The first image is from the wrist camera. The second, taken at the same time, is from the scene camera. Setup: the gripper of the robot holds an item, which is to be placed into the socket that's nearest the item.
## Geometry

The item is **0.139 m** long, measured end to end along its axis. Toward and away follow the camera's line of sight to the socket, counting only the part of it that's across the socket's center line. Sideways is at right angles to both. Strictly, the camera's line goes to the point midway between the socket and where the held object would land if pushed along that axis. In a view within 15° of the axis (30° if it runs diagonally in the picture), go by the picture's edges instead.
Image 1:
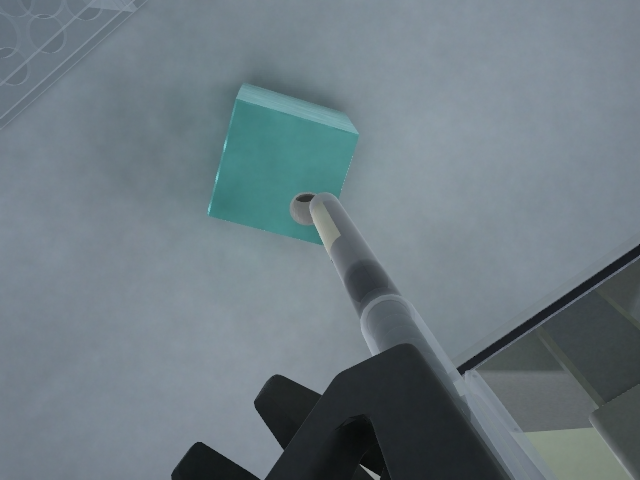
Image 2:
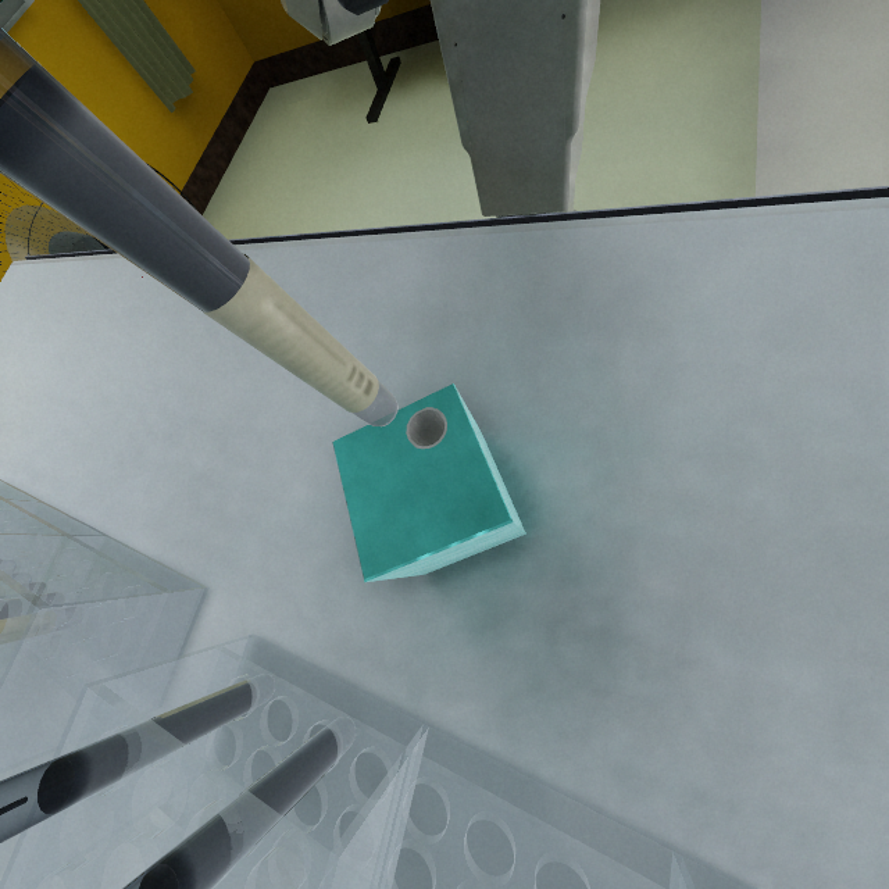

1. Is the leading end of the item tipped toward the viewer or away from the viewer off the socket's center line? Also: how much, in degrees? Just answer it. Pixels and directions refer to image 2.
5° toward

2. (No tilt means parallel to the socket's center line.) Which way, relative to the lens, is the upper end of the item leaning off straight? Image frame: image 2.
Away from the lens

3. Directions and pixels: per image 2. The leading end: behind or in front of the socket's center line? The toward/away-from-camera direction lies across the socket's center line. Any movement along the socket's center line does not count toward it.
Behind

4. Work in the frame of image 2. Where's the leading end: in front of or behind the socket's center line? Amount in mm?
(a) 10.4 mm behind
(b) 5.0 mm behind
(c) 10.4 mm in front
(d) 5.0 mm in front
b

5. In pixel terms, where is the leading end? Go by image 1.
x=323, y=204

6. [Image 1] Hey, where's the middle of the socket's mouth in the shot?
x=307, y=208

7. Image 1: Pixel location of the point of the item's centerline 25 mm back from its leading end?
x=336, y=228

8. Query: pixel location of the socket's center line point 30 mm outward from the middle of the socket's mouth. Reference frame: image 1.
x=312, y=240

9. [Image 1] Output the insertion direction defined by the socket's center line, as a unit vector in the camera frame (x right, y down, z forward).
[-0.07, -0.37, 0.93]

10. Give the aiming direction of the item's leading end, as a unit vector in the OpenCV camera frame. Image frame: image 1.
[-0.15, -0.33, 0.93]

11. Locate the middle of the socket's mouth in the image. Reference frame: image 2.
x=426, y=427

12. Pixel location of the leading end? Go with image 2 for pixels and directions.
x=384, y=412

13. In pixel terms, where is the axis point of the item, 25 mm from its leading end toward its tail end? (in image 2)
x=315, y=356

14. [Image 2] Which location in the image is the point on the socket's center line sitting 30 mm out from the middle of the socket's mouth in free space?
x=374, y=374

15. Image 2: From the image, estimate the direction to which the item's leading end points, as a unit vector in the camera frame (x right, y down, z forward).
[0.36, 0.33, 0.87]

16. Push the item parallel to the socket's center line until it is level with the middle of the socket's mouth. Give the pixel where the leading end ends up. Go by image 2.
x=403, y=428

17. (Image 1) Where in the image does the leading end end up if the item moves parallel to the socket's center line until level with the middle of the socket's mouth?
x=320, y=193

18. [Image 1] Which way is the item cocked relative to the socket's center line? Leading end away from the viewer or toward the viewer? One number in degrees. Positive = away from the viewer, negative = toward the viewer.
1

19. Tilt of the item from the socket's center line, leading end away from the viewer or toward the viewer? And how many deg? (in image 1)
1° away

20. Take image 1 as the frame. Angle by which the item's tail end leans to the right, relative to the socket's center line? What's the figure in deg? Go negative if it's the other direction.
5
